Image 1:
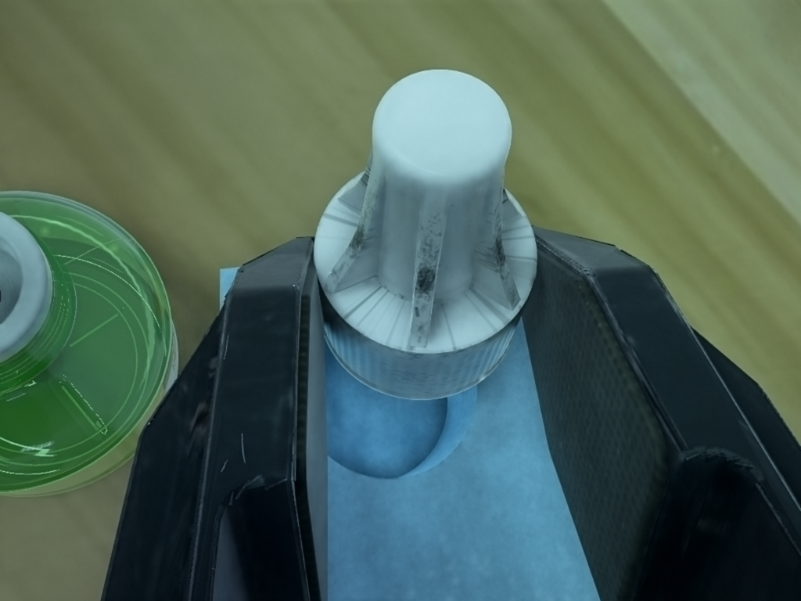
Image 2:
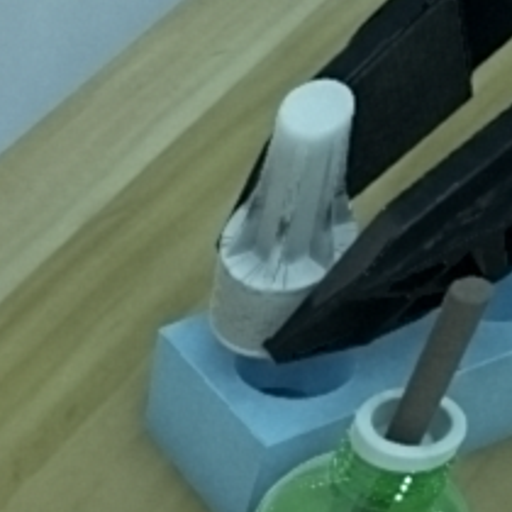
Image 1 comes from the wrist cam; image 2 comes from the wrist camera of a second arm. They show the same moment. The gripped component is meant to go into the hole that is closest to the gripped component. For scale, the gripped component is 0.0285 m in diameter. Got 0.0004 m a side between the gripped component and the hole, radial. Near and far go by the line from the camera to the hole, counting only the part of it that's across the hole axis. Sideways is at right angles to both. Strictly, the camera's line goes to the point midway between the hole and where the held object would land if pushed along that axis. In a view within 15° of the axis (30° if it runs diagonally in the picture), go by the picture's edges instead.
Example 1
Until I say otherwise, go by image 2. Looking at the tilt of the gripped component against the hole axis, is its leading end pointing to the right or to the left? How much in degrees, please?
Right, 2 degrees

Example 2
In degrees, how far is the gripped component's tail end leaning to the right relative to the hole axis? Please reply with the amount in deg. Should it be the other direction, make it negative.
-2

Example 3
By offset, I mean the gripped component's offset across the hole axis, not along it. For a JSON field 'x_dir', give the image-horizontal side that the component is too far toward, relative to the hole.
left

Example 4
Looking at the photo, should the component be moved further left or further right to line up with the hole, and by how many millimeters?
Further right, 9 mm

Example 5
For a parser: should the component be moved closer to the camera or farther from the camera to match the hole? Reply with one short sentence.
It should be moved farther from the camera.

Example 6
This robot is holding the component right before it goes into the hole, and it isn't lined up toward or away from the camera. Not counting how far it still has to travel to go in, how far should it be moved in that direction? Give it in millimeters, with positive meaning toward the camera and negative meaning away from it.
-3 mm

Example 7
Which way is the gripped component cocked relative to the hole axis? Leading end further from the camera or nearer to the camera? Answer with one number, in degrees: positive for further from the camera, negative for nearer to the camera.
14
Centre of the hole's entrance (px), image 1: (388, 383)
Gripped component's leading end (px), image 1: (418, 305)
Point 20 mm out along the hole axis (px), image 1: (419, 358)
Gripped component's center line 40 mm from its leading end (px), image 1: (441, 136)
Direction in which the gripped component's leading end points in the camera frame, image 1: [-0.03, 0.41, 0.91]
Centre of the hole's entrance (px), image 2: (295, 360)
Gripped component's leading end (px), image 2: (272, 306)
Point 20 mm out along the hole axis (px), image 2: (321, 272)
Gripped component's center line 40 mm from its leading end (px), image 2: (313, 120)
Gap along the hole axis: 14 mm
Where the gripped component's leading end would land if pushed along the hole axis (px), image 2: (257, 364)
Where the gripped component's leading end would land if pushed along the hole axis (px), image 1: (397, 327)

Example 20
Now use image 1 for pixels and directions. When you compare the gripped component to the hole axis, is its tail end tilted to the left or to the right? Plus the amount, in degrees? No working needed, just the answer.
Left, 11 degrees

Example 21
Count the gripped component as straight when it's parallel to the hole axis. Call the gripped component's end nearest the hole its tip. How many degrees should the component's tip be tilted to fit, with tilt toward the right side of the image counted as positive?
-11°
